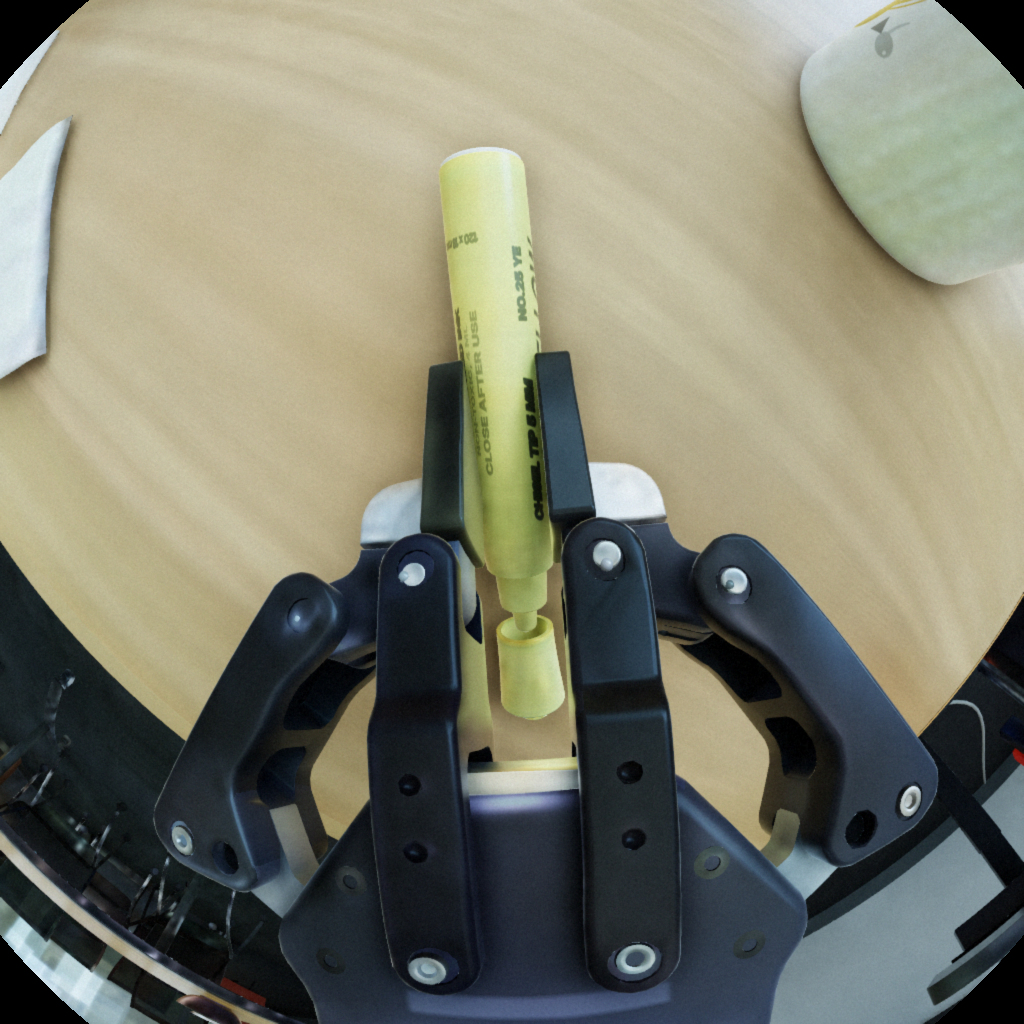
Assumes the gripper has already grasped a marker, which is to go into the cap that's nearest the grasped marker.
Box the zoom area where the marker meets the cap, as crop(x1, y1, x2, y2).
crop(440, 540, 620, 720)
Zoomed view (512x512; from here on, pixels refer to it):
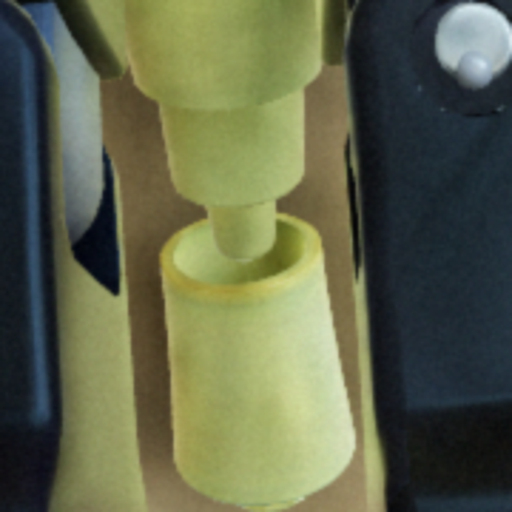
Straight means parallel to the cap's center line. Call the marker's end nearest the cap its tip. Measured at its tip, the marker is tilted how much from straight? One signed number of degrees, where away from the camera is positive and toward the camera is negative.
+3°
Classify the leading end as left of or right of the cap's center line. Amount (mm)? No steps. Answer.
Right, 0.4 mm
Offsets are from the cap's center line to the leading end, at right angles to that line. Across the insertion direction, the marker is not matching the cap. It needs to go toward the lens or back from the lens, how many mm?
Back from the lens, 6.9 mm.
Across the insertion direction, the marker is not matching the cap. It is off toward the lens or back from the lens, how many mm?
Toward the lens, 6.9 mm.
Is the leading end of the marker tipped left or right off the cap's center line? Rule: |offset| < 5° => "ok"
ok
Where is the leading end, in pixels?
[246, 262]
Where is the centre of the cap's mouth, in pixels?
[240, 249]
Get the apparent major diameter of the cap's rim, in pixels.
132 px
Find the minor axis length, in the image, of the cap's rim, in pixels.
66 px
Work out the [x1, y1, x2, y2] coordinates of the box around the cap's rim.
[174, 217, 305, 284]
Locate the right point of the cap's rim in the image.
[306, 240]
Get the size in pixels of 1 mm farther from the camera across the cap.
5.3
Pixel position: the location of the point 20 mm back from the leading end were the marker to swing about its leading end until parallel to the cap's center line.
[221, 55]
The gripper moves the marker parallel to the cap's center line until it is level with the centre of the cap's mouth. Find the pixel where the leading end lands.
[249, 286]
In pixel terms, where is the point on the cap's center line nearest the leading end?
[237, 225]
